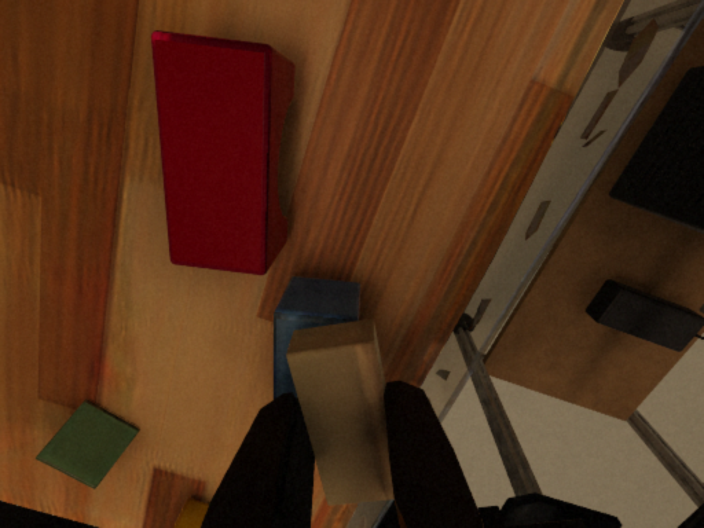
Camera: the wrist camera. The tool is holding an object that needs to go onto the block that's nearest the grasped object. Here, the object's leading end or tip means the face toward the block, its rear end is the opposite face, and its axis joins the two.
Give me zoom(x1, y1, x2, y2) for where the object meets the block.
zoom(230, 260, 490, 520)
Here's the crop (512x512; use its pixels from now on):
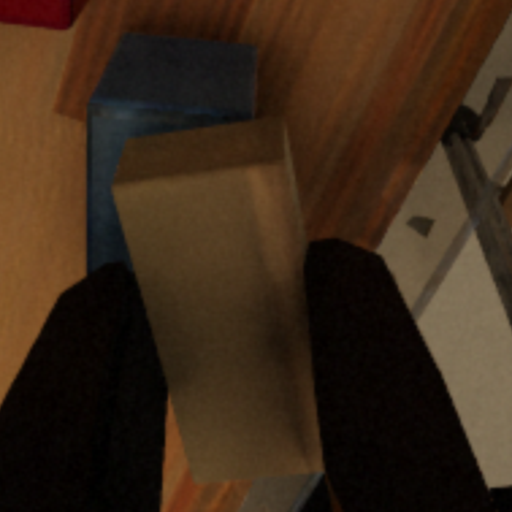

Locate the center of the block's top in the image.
[161, 258]

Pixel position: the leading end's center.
[238, 279]

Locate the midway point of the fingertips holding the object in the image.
[232, 300]

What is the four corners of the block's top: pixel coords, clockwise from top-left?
[82, 103], [256, 120], [227, 388], [82, 373]

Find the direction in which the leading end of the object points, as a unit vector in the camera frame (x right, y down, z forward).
[0.04, -0.32, 0.95]

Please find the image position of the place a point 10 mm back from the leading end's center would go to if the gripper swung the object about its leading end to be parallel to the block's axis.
[235, 326]

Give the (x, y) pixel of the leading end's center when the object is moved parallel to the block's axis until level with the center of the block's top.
[239, 264]

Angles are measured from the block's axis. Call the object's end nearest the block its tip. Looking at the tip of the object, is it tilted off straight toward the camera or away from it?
Away

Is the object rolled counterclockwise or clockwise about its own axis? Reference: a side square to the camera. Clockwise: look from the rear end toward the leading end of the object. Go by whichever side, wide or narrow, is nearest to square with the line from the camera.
counterclockwise

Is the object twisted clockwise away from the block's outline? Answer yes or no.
No
